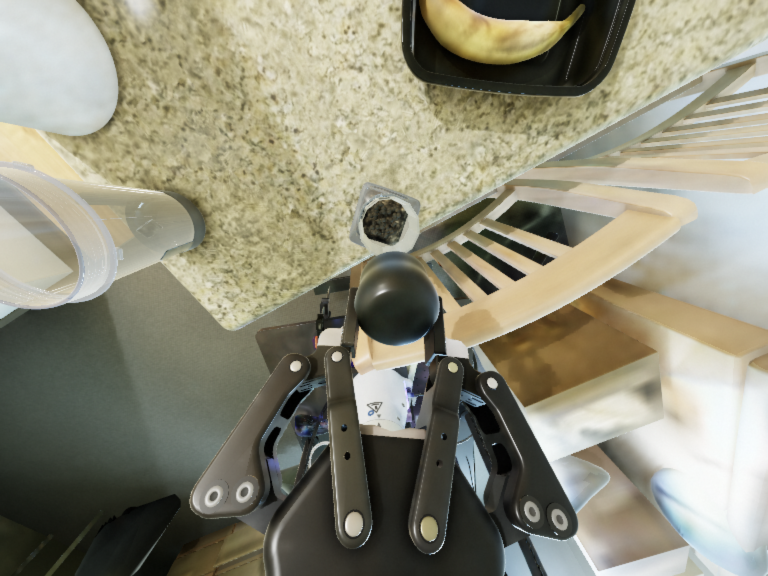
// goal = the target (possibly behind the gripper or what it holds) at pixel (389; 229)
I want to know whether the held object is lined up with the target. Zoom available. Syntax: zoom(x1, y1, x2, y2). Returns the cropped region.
zoom(280, 150, 520, 390)
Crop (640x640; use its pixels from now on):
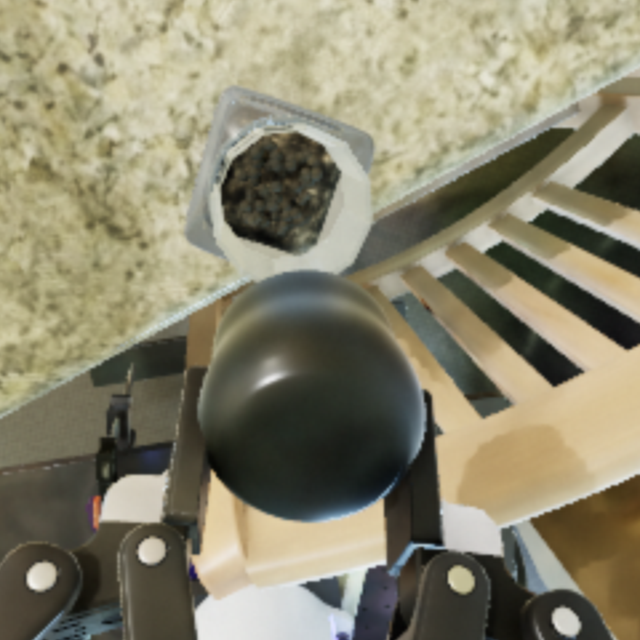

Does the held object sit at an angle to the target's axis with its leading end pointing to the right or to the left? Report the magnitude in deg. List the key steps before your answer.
Leading end at [303, 354]
30 mm back along its center line: [311, 422]
If it were straight, that would be at [317, 403]
The difference has a component of 6.0 px to the left
At about 4.66 px/mm, that's 6.0 / 4.66 = 1.3 mm
Its tail end leans asin(1.3 / 30) = 2° that way, so its leading end points to the right
Answer: 2 degrees right

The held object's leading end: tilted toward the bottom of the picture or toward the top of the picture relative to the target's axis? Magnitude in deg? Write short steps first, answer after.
Leading end at [303, 354]
30 mm back along its center line: [311, 422]
If it were straight, that would be at [317, 403]
The difference has a component of 20.6 px toward the bottom of the picture
At about 4.24 px/mm, that's 20.6 / 4.24 = 4.9 mm
Its tail end leans asin(4.9 / 30) = 9° that way, so its leading end points toward the top of the picture
Answer: 9 degrees up

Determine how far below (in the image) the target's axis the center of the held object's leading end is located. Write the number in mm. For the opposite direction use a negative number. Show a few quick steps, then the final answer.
Leading end at [303, 354], target at [291, 211]
Gap along the axis ≈ 7.2 mm
Pushed straight on, it lands at [300, 345]
Its miss has a component of 133.8 px toward the bottom of the picture
Scale that way ≈ 3.82 px/mm
Offset = 133.8 / 3.82 = 35.0 mm
Answer: 35.0
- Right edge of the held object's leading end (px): [393, 354]
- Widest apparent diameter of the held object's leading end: 181 px
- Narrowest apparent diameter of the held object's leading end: 157 px
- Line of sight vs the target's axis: 9 degrees
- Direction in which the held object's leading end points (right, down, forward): [-0.02, -0.51, 0.86]
